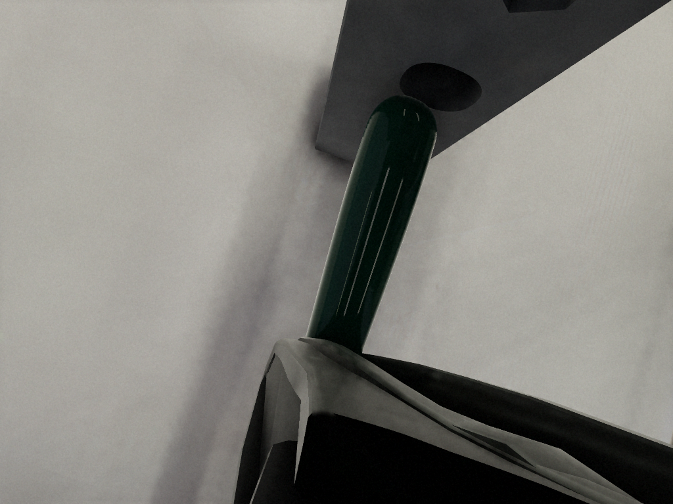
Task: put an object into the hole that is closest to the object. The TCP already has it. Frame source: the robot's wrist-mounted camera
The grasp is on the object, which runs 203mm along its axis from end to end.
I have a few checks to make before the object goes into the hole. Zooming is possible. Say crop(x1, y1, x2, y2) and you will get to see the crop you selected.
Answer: crop(260, 40, 580, 360)
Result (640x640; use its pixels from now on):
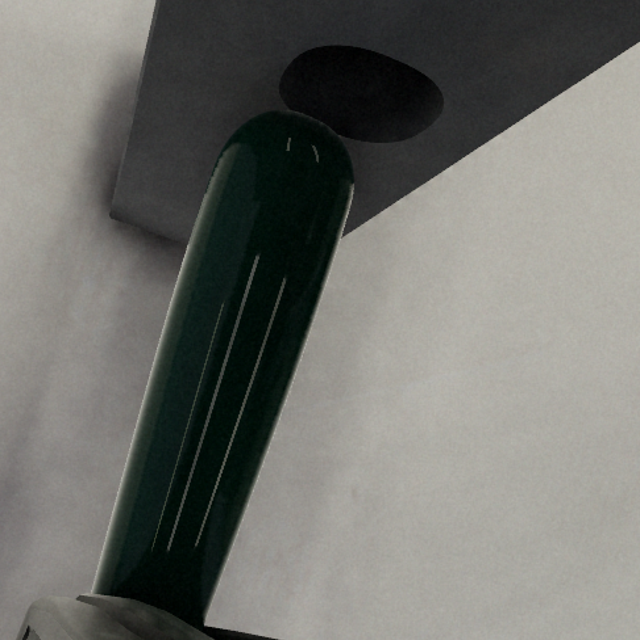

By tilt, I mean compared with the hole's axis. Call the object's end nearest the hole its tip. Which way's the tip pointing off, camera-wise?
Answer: Toward the camera.

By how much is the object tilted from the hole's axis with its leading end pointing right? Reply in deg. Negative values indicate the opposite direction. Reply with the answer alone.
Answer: +3

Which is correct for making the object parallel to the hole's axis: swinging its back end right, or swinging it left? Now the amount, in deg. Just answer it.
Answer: Right, 3°

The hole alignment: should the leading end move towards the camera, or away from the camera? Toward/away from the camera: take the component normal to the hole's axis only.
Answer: Towards

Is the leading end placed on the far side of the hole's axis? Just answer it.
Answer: Yes
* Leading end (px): (302, 121)
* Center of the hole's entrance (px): (358, 99)
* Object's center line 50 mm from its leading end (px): (163, 554)
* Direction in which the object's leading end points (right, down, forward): [0.30, -0.95, -0.02]
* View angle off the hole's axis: 56°
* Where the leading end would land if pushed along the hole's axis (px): (308, 98)
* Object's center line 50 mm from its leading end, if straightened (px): (180, 565)
